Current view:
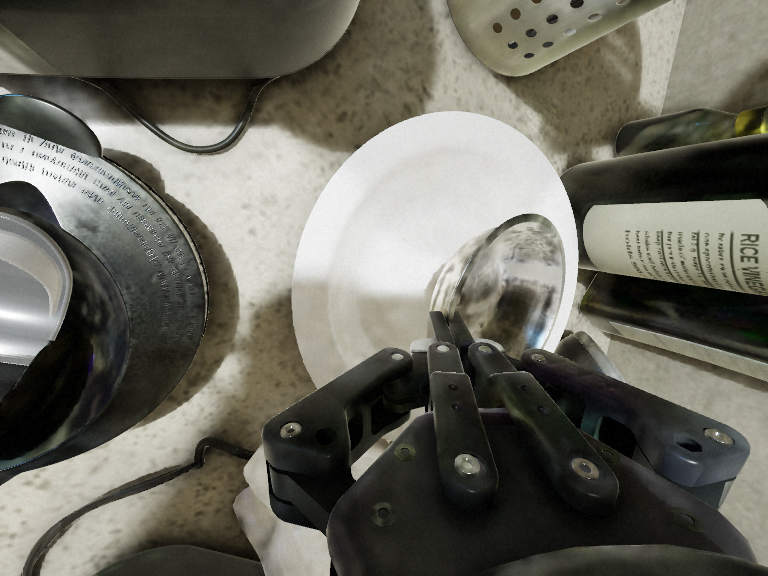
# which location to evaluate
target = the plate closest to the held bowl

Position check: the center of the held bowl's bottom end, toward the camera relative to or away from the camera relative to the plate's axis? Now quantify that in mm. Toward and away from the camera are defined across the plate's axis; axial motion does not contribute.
Toward, 1.8 mm
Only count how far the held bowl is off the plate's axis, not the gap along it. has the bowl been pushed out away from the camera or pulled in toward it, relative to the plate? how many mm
pulled in toward the camera, 1.8 mm
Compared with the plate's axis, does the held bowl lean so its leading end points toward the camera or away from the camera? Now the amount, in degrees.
Toward, 14 degrees
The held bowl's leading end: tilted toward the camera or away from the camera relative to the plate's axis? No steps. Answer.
Toward
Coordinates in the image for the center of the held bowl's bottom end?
[470, 298]
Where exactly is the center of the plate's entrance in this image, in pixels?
[462, 292]
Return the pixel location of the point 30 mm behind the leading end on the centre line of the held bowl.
[511, 313]
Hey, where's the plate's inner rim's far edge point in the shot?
[553, 323]
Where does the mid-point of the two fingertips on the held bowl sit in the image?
[442, 327]
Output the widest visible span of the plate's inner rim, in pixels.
291 px
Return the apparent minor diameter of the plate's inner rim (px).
237 px
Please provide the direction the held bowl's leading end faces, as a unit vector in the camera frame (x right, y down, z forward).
[-0.58, -0.26, 0.77]
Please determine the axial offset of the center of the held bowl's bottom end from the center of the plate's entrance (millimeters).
13.1 mm
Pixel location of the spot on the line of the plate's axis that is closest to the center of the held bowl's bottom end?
[474, 296]
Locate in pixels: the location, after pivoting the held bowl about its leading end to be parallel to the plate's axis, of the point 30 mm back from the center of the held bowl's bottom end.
[503, 310]
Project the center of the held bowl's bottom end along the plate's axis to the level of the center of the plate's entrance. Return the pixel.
[459, 294]
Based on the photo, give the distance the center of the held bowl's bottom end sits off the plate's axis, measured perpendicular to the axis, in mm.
2.8 mm
